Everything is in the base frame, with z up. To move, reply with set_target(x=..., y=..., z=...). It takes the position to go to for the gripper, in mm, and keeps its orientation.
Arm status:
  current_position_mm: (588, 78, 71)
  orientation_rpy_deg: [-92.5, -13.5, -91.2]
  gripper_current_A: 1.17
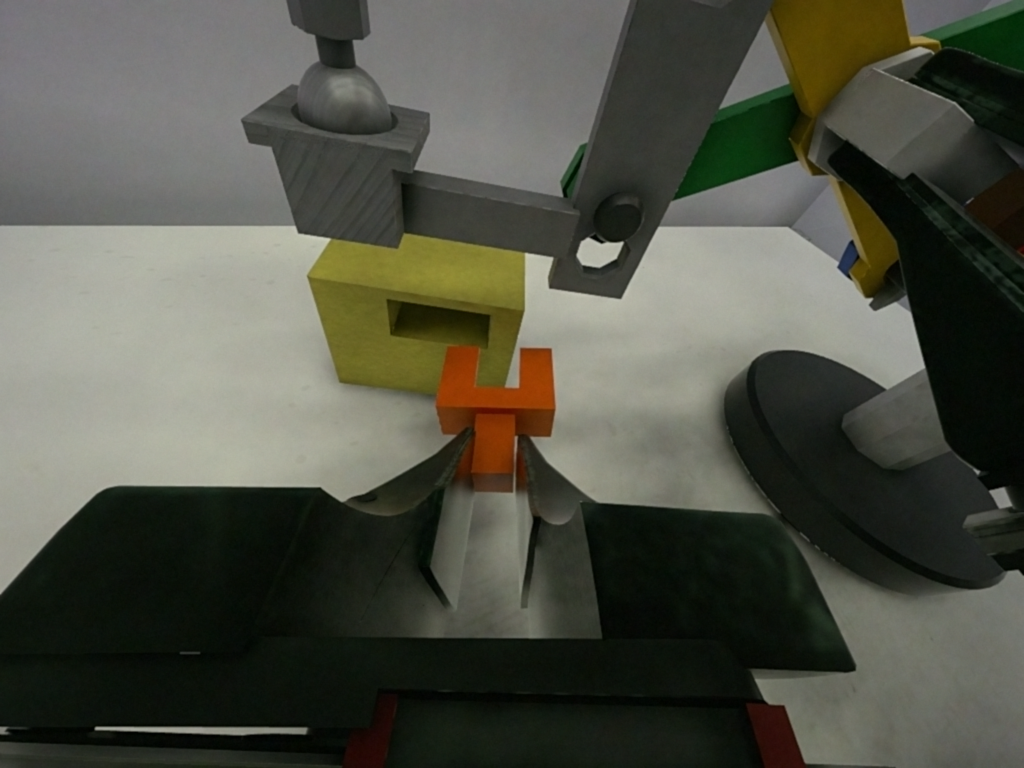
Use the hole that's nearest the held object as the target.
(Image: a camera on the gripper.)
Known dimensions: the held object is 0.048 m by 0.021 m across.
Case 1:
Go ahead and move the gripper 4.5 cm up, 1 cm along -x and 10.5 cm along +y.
set_target(x=578, y=183, z=116)
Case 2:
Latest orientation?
[-92.5, -13.5, -91.2]
